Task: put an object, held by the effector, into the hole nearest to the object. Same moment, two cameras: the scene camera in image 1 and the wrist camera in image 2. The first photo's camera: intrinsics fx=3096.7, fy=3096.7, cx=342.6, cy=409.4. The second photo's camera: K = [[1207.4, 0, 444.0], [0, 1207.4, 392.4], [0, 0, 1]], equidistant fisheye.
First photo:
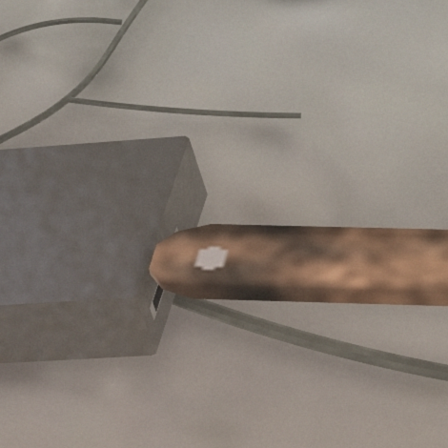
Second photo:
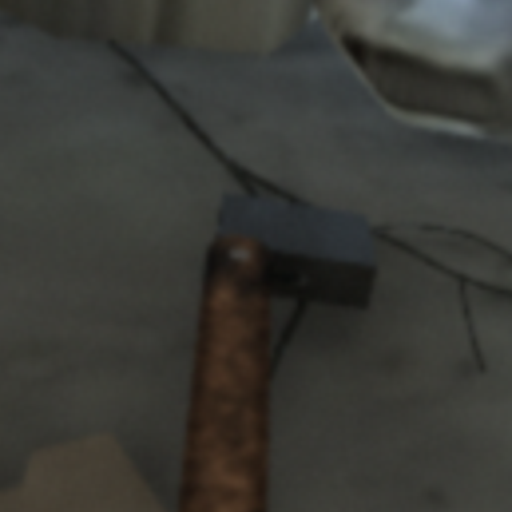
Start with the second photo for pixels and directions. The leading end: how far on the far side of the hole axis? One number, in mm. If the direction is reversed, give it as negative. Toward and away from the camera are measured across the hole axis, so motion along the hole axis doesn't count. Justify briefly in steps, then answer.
The second photo: leading end at [241, 238], hole at [268, 275]
The first photo: leading end at [153, 259], hole at [165, 272]
Let g be the gap along the axis, d the offset away from the second photo's camera, and s the offset to the right in the second photo
s ≈ -5.3 mm
In the second photo it looks -7.0 mm out along the axis: 0.4 g + 0.92 d + 0.03 s = -7.0
In the first photo it looks -1.3 mm out along the axis: 0.94 g + 0.25 d + 0.22 s = -1.3
Solving: g = 2.1 mm, d = -8.3 mm
=> -8.3
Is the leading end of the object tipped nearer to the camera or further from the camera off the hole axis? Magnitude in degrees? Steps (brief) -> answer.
Leading end at [241, 238]
50 mm back along its center line: [230, 391]
If it were straight, that would be at [235, 361]
The difference has a component of 31.6 px further from the camera
At about 5.83 px/mm, that's 31.6 / 5.83 = 5.4 mm
Its rear end leans asin(5.4 / 50) = 6° that way, so its leading end points nearer to the camera
=> 6° nearer
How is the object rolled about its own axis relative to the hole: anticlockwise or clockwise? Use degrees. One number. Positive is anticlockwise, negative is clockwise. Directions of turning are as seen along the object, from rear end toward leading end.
3
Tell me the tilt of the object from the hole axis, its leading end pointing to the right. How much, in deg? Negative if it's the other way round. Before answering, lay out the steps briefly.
Leading end at [241, 238]
50 mm back along its center line: [230, 391]
If it were straight, that would be at [235, 361]
The difference has a component of 5.5 px to the left
At about 6.58 px/mm, that's 5.5 / 6.58 = 0.8 mm
Its rear end leans asin(0.8 / 50) = 1° that way, so its leading end points to the right
=> 1
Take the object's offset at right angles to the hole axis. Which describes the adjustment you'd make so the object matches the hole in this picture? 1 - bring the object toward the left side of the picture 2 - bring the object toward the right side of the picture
2
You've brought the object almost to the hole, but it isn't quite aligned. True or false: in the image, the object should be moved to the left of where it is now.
False
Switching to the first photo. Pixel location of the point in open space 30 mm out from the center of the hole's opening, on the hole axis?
[400, 258]
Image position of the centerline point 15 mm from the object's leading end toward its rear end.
[275, 262]
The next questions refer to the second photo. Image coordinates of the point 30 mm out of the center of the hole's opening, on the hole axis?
[268, 345]
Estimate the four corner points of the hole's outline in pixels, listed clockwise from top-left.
[236, 266], [301, 276], [299, 284], [234, 274]
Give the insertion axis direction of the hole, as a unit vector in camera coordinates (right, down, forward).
[-0.13, -0.48, 0.87]
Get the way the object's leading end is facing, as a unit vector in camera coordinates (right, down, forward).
[-0.11, -0.57, 0.81]
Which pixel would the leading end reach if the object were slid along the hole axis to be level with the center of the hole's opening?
[241, 234]
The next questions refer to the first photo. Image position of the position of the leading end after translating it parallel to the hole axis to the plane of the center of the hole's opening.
[137, 260]
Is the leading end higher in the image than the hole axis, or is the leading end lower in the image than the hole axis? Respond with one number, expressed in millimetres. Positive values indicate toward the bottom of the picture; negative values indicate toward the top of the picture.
-1.7
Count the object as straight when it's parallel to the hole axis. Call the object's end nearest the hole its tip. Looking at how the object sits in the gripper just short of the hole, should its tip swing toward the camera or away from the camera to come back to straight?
Its tip should swing 4° away from the camera.
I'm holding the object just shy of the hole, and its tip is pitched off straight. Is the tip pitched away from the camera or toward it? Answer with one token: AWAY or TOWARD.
TOWARD
